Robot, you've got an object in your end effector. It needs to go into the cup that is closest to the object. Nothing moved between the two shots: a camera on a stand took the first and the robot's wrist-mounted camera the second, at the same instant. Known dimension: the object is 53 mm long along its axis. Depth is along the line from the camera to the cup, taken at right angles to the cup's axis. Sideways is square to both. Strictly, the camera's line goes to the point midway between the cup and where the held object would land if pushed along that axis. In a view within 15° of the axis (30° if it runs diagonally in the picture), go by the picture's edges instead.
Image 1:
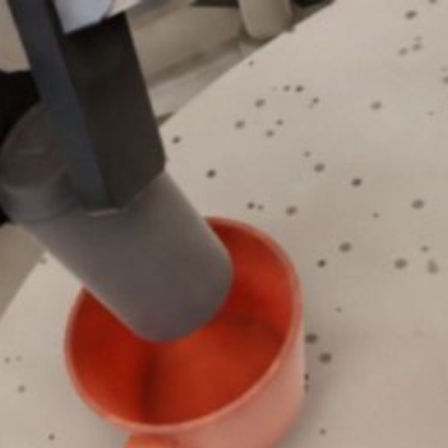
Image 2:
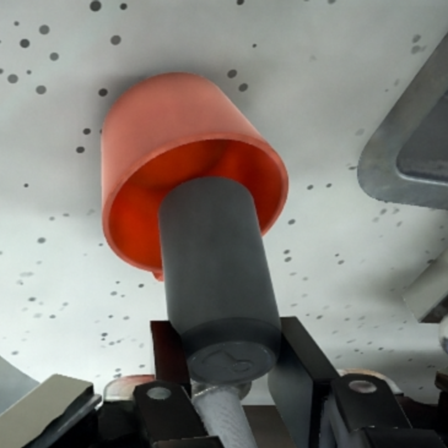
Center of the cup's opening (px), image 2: (196, 212)
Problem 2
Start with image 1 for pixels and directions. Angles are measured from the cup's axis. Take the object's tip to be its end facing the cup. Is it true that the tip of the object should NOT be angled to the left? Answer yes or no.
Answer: no
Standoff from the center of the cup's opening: 3 mm
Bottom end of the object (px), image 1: (180, 291)
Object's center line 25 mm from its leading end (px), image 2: (215, 274)
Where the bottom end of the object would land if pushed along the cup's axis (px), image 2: (201, 199)
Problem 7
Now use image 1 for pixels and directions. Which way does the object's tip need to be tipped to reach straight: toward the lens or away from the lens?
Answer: Away from the lens, by 4°.
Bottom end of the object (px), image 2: (204, 207)
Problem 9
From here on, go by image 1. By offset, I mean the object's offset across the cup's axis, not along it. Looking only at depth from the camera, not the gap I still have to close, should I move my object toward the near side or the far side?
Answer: Toward the near side.
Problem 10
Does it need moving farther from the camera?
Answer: No.
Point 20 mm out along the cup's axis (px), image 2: (214, 260)
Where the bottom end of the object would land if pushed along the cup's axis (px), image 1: (184, 299)
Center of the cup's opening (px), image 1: (175, 318)
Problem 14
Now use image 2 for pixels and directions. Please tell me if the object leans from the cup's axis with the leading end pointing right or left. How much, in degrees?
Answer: 9° right
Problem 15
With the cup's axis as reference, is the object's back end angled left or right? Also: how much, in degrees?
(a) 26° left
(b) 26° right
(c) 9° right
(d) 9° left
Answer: d
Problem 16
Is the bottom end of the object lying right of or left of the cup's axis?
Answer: Right
